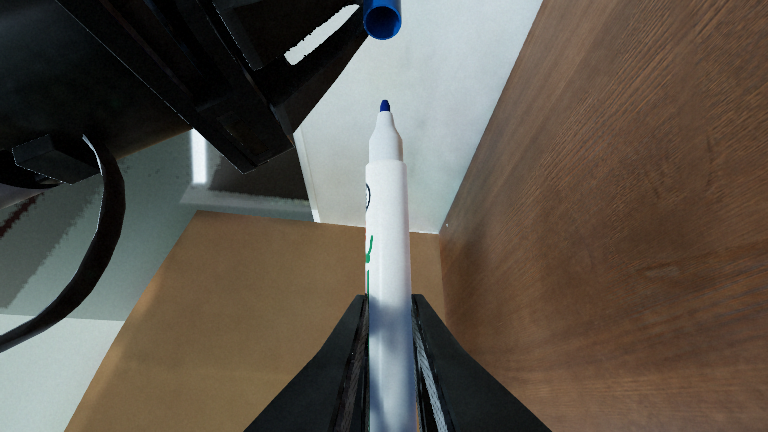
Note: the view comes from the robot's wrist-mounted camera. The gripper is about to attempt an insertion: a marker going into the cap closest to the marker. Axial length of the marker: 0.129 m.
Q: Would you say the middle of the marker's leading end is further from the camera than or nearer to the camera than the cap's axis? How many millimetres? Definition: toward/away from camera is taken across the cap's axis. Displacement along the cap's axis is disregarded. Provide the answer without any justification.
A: 7.3 mm further

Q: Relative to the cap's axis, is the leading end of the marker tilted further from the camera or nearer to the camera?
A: nearer
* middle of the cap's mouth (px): (382, 23)
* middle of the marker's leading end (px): (384, 99)
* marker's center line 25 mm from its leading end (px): (386, 160)
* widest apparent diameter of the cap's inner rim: 34 px
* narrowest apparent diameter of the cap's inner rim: 32 px
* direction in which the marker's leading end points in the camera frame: [-0.02, -0.98, 0.18]
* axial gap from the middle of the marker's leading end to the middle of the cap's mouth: 30.0 mm
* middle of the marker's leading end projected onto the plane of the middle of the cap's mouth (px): (384, 39)
